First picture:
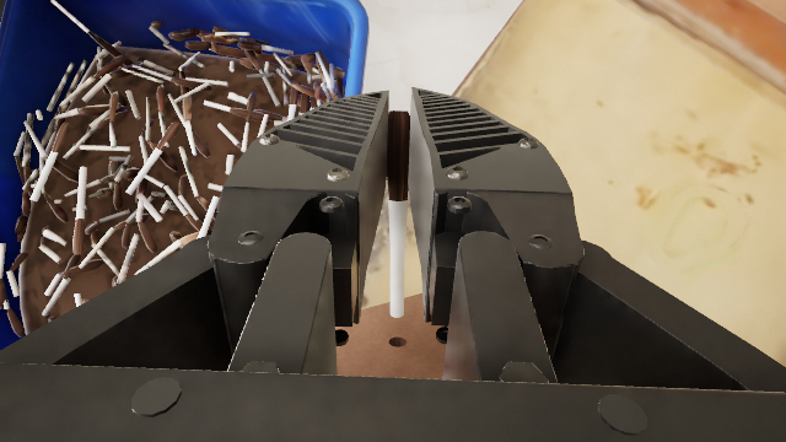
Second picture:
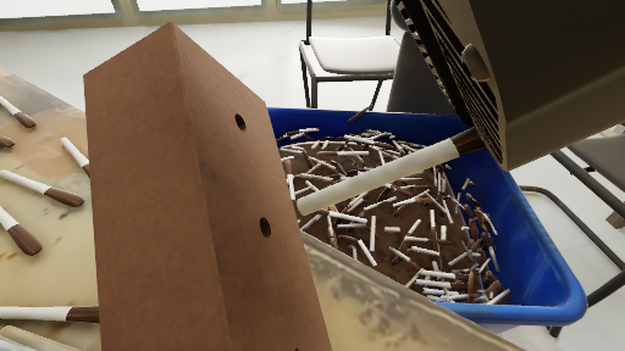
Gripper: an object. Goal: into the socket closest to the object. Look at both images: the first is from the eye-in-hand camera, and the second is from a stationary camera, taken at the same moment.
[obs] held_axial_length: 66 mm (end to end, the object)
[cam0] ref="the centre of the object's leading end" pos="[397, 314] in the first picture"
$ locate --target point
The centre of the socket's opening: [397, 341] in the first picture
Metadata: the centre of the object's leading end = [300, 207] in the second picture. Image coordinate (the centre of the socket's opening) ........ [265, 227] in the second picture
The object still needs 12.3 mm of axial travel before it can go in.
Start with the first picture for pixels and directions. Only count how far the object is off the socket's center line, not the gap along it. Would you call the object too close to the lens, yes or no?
Yes

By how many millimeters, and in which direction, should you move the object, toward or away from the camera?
2.3 mm away from the camera

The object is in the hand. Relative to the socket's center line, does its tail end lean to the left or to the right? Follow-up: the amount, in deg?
0 deg

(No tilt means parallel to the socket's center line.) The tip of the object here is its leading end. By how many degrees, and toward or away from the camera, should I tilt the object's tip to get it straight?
2 degrees, toward the camera.
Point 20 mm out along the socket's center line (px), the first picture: [398, 289]
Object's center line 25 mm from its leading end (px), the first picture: [397, 245]
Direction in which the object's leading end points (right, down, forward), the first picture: [0.00, 0.93, 0.37]
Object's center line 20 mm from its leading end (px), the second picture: [371, 179]
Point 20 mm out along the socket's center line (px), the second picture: [331, 204]
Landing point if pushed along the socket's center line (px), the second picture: [260, 222]
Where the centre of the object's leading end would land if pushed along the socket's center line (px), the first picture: [396, 345]

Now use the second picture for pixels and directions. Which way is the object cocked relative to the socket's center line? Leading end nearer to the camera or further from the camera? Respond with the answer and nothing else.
Further

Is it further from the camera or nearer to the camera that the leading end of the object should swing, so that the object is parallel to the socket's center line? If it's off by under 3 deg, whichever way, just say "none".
none
